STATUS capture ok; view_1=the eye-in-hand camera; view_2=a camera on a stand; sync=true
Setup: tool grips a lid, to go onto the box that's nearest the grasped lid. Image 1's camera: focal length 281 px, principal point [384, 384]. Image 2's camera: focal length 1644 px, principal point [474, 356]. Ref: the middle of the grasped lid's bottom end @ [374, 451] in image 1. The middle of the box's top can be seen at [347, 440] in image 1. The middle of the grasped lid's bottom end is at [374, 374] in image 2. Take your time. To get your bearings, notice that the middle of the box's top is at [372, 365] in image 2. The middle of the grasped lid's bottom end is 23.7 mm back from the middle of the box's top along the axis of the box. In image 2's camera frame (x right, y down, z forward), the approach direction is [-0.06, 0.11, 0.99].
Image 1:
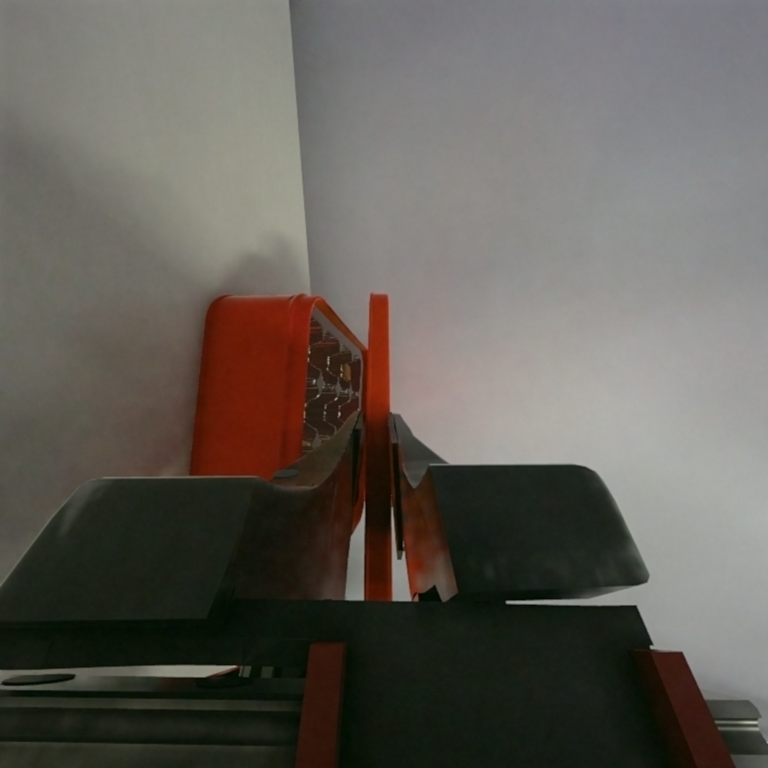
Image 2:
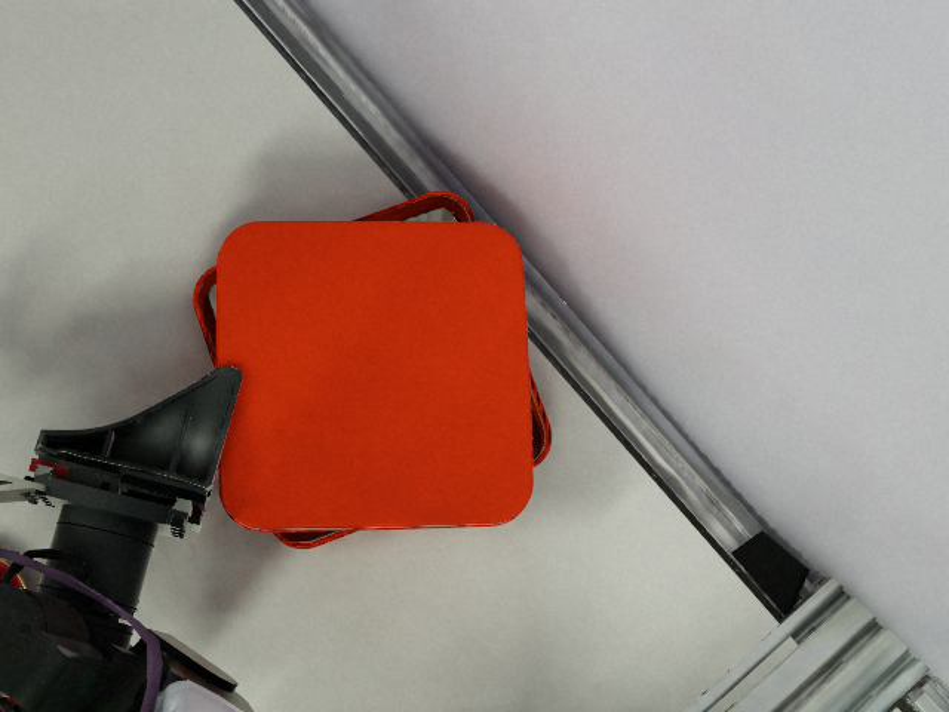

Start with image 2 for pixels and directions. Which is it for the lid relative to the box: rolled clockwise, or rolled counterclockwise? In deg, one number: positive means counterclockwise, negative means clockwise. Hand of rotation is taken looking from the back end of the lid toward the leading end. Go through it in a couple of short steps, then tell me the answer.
Across its leading end, its midline runs from [216, 376] to [527, 372]
Matched to the box, that would run from [224, 424] to [518, 326]
So it's rolled about 18° clockwise
=> -18

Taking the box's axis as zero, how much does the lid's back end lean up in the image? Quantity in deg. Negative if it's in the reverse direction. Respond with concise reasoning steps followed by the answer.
Leading end at [374, 374]
10 mm back along its center line: [376, 371]
If it were straight, that would be at [374, 372]
The difference has a component of 1.5 px up in the image
At about 1.66 px/mm, that's 1.5 / 1.66 = 0.9 mm
Its back end leans asin(0.9 / 10) = 5° that way, so its leading end points down in the image
=> +5

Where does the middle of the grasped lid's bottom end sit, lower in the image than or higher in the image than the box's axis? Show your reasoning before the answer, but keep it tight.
Leading end at [374, 374], box at [372, 365]
Gap along the axis ≈ 23.7 mm
Pushed straight on, it lands at [374, 378]
Its miss has a component of 12.2 px down in the image
Scale that way ≈ 1.61 px/mm
Offset = 12.2 / 1.61 = 7.6 mm
=> lower
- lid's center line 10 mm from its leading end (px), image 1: [387, 451]
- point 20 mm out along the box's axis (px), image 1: [370, 441]
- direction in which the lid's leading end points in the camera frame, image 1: [-1.00, 0.01, 0.01]
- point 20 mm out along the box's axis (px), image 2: [373, 362]
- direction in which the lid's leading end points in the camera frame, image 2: [-0.16, 0.20, 0.97]
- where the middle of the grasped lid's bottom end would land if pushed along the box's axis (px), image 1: [345, 449]

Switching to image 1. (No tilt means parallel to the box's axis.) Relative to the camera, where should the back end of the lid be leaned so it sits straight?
Toward the camera

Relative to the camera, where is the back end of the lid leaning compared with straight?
Away from the camera
